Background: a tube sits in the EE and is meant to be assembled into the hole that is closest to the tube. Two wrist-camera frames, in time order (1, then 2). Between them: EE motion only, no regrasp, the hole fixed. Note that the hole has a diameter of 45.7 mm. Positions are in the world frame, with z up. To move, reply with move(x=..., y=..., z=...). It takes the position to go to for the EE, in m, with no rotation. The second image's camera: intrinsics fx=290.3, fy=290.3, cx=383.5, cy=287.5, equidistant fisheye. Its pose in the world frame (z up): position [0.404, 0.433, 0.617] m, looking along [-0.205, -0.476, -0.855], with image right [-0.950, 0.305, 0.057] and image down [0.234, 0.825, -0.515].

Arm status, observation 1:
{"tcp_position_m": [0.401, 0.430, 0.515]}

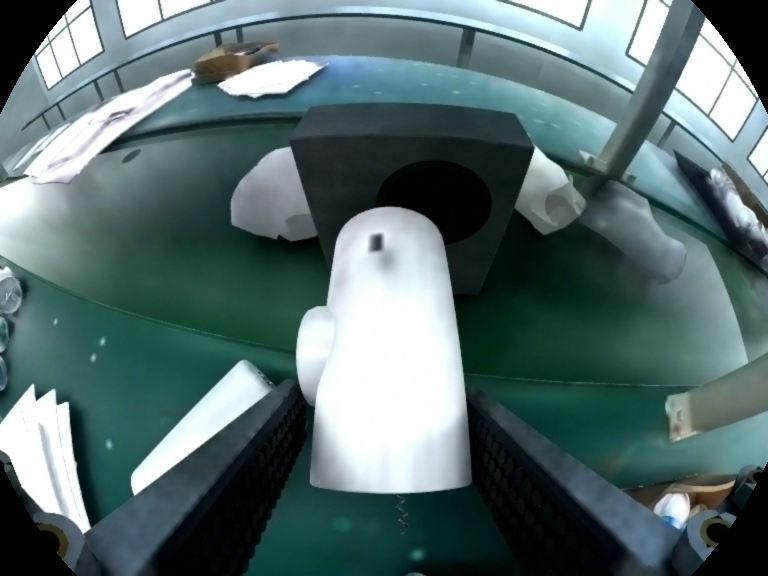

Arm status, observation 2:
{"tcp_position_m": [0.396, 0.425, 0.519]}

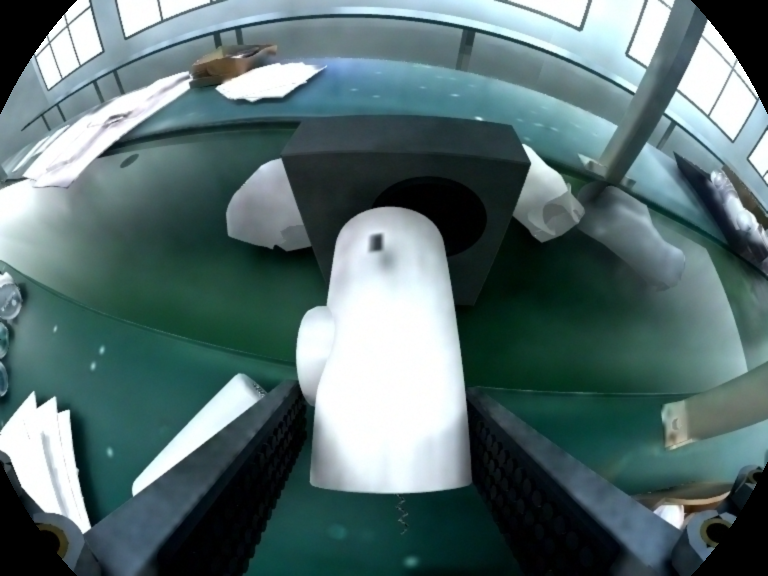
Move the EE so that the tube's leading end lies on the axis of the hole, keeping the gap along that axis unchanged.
move(x=0.381, y=0.431, z=0.521)
